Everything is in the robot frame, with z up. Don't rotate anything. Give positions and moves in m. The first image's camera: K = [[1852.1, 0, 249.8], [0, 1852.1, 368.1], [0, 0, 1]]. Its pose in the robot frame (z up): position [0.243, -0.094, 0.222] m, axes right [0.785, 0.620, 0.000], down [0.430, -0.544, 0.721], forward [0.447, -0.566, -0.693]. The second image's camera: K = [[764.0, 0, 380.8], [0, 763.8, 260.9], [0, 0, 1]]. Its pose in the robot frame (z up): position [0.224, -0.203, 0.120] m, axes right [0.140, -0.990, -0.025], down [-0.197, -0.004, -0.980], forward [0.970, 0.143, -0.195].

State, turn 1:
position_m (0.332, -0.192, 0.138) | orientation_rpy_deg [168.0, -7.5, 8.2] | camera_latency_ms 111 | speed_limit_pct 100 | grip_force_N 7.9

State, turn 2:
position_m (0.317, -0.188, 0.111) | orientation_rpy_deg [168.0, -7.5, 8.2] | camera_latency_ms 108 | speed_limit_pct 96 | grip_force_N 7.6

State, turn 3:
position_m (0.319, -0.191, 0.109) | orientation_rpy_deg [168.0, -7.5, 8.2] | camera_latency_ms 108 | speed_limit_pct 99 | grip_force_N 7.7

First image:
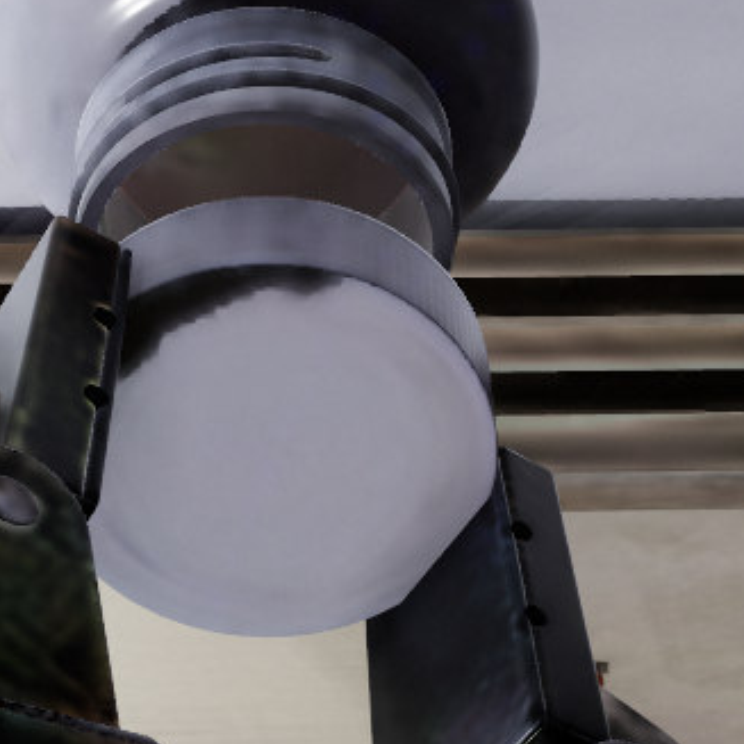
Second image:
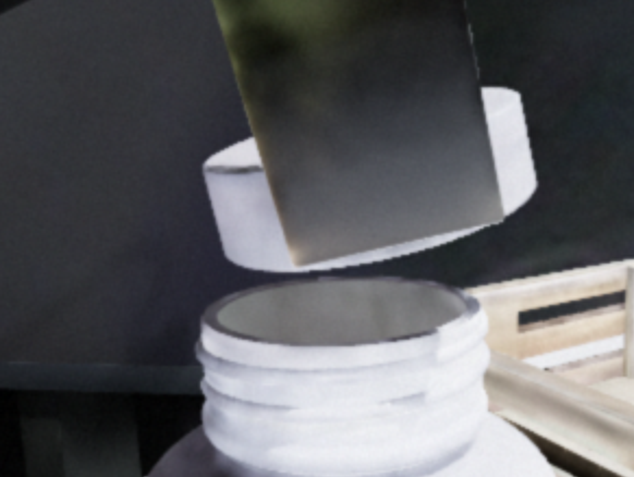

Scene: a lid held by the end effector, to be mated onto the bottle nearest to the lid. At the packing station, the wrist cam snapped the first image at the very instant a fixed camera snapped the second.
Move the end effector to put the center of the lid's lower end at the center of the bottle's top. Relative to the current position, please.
(-0.004, 0.004, -0.011)

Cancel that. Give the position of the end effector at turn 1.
(0.332, -0.192, 0.138)

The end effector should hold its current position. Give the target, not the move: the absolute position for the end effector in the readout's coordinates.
(0.319, -0.191, 0.109)
